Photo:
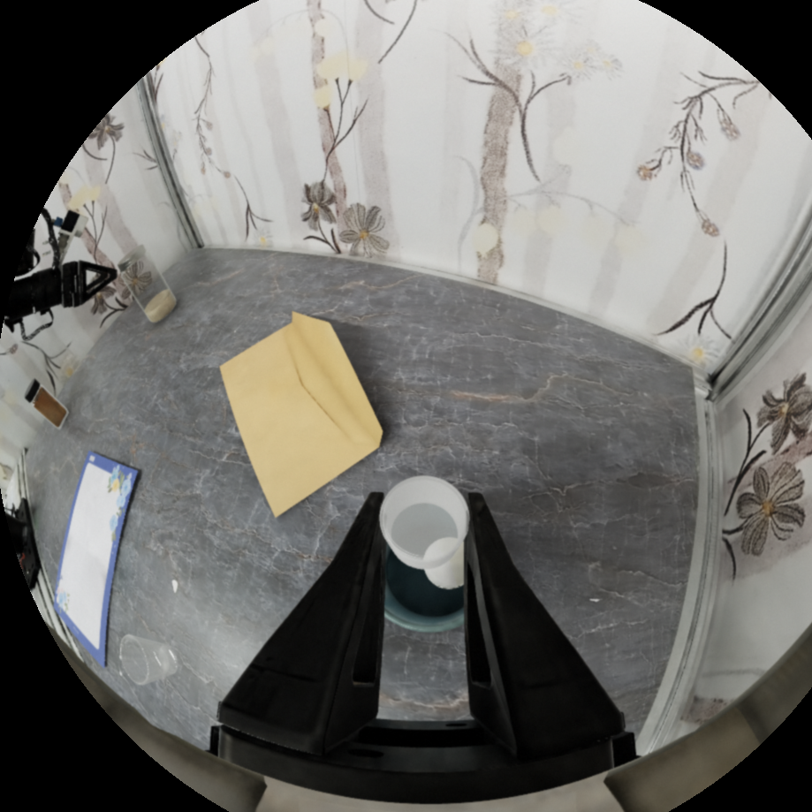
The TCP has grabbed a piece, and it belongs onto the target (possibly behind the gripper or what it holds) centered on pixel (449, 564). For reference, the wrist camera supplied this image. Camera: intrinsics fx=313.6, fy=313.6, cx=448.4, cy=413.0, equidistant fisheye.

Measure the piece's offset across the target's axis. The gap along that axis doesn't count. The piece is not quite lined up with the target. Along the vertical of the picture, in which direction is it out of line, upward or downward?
Upward

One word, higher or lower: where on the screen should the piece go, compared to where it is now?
lower
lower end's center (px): (424, 534)
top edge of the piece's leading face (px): (425, 501)
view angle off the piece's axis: 11°
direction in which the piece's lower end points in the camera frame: [-0.07, 0.54, 0.84]

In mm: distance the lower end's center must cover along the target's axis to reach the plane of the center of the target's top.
Can't tell exactly from nearly end-on: roughly 23 to 38 mm. A look from the side would settle it.
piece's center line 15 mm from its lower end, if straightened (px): (421, 526)
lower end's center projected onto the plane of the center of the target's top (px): (428, 545)
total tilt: 4°
